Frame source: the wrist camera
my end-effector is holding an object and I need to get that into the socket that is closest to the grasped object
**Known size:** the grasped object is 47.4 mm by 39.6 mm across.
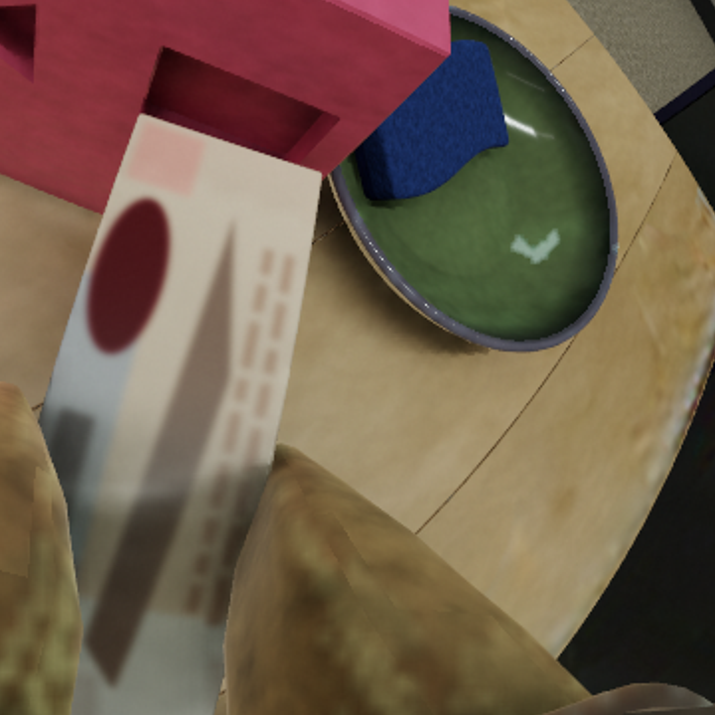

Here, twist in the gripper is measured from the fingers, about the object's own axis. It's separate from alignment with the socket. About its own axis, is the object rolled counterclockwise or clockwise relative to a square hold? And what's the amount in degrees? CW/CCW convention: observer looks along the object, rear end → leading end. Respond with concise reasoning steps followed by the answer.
Across its leading end, its midline runs from (131, 148) to (295, 201)
Square in the fingers, that would run from (132, 147) to (294, 202)
So it's rolled about 2° counterclockwise
Final answer: 2 degrees counterclockwise
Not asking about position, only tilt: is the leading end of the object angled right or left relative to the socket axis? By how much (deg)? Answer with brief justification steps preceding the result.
Leading end at (215, 176)
50 mm back along its center line: (168, 356)
If it were straight, that would be at (163, 353)
The difference has a component of 5.9 px right
At about 4.27 px/mm, that's 5.9 / 4.27 = 1.4 mm
Its rear end leans asin(1.4 / 50) = 2° that way, so its leading end points left
Final answer: 2 degrees left
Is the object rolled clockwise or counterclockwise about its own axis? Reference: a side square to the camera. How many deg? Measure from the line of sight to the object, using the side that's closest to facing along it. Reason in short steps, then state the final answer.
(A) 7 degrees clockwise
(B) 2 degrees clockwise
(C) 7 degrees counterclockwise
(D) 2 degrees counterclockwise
Across its leading end, its midline runs from (131, 148) to (295, 201)
Square to the camera, that would run from (131, 153) to (298, 197)
So it's rolled about 7° clockwise
Final answer: A
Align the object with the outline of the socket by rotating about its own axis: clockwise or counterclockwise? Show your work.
Across its leading end, its midline runs from (131, 148) to (295, 201)
Matched to the socket, that would run from (132, 146) to (294, 202)
So it's rolled about 3° counterclockwise
Final answer: clockwise
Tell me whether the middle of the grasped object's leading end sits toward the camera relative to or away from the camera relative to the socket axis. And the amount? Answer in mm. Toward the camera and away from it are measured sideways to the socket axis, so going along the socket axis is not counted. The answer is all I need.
1.9 mm toward
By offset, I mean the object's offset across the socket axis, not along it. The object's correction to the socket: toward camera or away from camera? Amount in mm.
Away from camera, 1.9 mm.
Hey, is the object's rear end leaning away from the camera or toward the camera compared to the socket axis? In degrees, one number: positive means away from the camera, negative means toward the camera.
1
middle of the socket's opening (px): (228, 123)
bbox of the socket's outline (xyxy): [133, 44, 341, 184]
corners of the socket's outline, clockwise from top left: (160, 44), (341, 118), (280, 184), (133, 128)
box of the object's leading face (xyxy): [125, 111, 323, 225]
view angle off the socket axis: 56 degrees
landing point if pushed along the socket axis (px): (231, 120)
